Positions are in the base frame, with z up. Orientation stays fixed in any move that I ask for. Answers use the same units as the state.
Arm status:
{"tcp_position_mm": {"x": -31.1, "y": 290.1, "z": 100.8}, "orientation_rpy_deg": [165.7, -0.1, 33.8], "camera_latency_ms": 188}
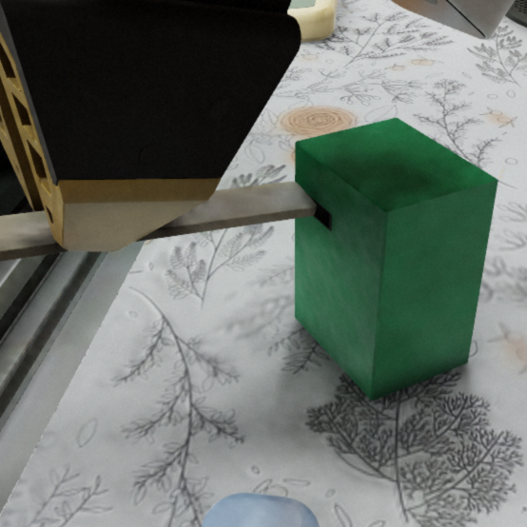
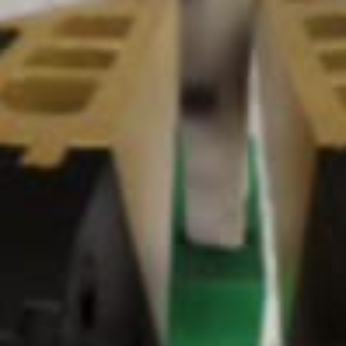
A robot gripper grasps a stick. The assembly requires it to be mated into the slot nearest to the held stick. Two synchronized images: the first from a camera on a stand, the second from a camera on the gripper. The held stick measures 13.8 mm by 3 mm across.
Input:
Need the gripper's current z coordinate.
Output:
100.8 mm
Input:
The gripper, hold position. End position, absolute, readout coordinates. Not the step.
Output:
{"x": -31.1, "y": 290.1, "z": 100.8}
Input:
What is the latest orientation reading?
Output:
[165.7, -0.1, 33.8]
